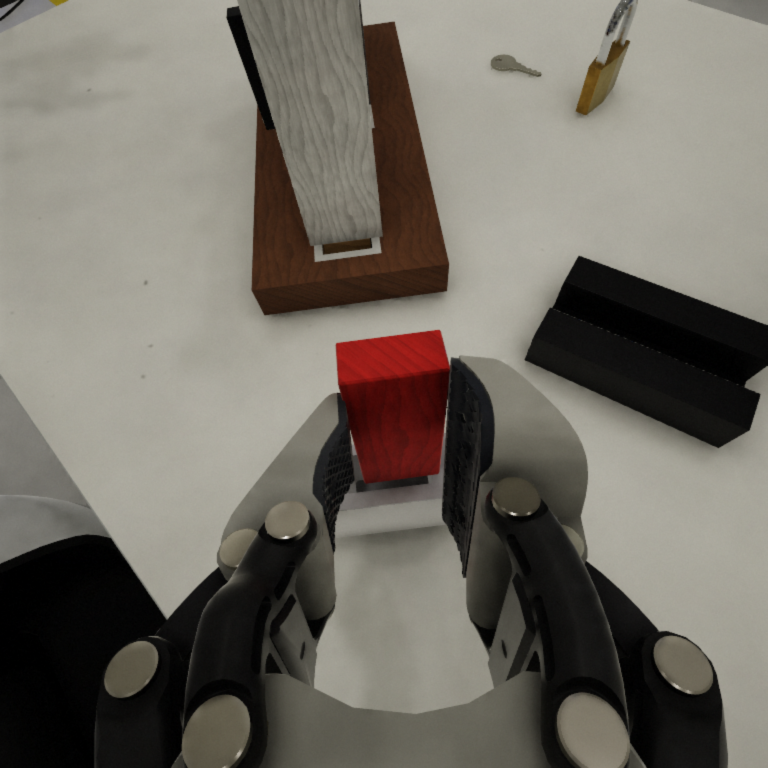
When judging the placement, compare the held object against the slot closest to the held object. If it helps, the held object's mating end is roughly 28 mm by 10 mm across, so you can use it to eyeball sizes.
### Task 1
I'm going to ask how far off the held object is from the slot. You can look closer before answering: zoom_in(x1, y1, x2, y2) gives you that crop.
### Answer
zoom_in(260, 290, 500, 530)
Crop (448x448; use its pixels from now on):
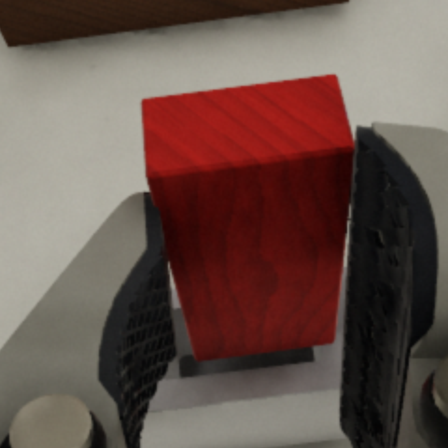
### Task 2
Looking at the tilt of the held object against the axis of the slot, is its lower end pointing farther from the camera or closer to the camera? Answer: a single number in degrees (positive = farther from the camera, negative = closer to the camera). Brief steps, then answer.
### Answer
If it were straight, the held object would be seen about 16° from end-on
It's seen about 26° from end-on
Its tail end leans 26 - 16 = 10° farther from the camera, so its lower end points closer to the camera
Answer: -10
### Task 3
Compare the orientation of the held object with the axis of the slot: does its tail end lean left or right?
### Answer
right
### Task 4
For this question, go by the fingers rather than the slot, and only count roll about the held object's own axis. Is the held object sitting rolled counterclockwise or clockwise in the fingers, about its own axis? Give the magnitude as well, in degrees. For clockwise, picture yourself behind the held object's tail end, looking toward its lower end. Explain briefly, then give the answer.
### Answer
Across its lower end, its midline runs from (193, 351) to (333, 333)
Square in the fingers, that would run from (193, 344) to (334, 339)
So it's rolled about 6° counterclockwise
Answer: 6° counterclockwise
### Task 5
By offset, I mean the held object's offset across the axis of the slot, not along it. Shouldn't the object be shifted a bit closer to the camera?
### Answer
No
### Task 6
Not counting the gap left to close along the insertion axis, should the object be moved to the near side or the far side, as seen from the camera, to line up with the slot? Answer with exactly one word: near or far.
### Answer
far
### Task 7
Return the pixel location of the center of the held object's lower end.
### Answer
(263, 342)
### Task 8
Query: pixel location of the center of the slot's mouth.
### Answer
(238, 335)
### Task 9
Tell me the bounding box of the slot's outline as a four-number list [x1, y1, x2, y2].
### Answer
[156, 291, 324, 380]
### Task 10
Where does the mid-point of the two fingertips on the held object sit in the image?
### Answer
(255, 212)
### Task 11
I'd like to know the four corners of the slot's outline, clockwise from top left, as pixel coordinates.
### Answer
(156, 310), (313, 291), (324, 360), (161, 380)
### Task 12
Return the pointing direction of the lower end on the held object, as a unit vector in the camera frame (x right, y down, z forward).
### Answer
[0.07, 0.60, 0.80]
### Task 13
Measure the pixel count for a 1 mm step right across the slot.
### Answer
5.0
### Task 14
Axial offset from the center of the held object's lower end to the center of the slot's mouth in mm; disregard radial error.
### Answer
0.9 mm
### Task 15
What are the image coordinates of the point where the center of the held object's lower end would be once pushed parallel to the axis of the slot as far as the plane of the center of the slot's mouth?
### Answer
(263, 343)
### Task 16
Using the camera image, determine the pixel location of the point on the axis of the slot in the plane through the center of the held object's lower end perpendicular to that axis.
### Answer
(238, 333)
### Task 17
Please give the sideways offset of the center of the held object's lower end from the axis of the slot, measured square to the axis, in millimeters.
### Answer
5.4
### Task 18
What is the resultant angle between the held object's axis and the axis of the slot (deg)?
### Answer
10
